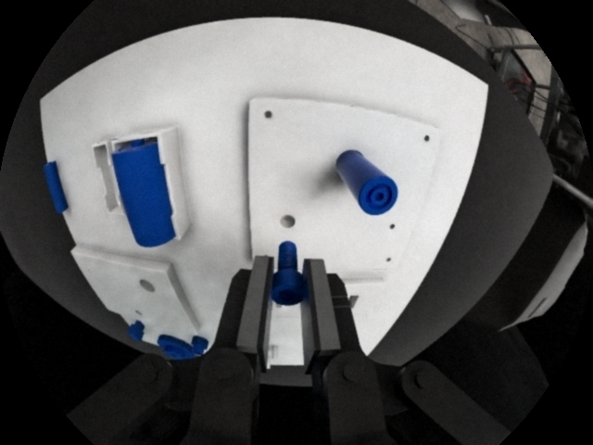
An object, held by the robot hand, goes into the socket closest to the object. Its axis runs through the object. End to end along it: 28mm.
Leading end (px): x=287, y=248
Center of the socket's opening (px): x=287, y=221
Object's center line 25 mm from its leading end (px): x=287, y=289
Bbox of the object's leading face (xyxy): [278, 240, 296, 254]
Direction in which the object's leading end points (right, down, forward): [-0.03, -0.52, 0.85]
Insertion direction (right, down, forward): [-0.03, -0.52, 0.85]
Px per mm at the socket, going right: 1.7
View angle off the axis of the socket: 31.3°
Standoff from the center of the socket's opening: 31 mm
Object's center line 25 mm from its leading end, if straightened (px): x=287, y=289

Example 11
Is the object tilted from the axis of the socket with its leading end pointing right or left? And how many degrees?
Left, 0.4°

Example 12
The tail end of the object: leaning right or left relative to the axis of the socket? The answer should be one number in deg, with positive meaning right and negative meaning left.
0.4

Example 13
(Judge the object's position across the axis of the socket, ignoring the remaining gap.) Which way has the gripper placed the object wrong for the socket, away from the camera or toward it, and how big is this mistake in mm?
Toward the camera, 5 mm.

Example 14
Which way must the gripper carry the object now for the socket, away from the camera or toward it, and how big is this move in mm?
Away from the camera, 5 mm.
